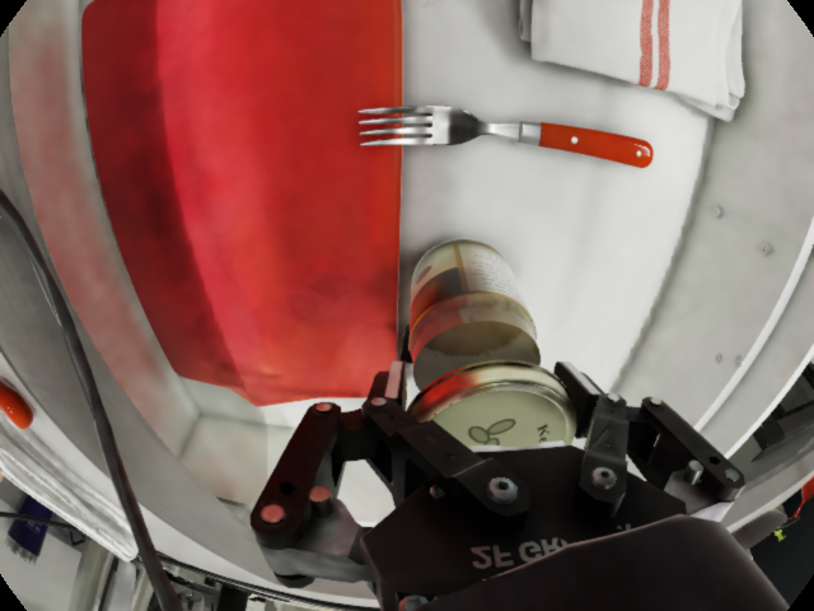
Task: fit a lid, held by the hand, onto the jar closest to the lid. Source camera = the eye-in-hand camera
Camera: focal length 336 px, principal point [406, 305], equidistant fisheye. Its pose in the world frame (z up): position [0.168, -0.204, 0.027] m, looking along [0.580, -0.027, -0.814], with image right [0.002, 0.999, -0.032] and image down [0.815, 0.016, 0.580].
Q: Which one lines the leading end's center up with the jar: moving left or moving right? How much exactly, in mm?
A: left, 1 mm
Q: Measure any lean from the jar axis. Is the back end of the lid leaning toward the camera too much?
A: Yes
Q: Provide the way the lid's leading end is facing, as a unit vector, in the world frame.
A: [0.18, 0.00, -0.98]
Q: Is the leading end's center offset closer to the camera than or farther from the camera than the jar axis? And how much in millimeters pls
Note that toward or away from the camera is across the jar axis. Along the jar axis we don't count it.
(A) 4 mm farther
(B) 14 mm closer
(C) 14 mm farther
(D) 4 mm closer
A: D
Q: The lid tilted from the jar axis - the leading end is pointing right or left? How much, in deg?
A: left, 2 degrees
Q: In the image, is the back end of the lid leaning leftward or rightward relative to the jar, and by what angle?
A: Rightward, 2°
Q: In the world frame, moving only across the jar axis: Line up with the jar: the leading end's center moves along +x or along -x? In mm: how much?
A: +x, 4 mm
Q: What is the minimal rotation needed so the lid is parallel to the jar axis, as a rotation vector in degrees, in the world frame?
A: [0, 10, 0]
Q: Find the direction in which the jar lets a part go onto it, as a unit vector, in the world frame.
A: [0.00, 0.00, -1.00]
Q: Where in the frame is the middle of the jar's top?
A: [477, 372]
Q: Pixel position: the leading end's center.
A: [488, 430]
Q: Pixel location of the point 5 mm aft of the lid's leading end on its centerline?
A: [490, 438]
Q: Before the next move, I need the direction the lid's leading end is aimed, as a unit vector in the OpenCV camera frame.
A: [0.03, -0.43, 0.90]
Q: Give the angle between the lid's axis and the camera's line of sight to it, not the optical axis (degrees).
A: 48 degrees
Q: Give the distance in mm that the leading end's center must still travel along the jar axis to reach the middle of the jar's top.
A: 39 mm
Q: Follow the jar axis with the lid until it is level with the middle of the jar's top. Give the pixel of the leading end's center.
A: [478, 366]
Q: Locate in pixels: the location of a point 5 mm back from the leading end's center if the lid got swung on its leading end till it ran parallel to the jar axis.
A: [490, 440]
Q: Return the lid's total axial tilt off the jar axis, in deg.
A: 10 degrees
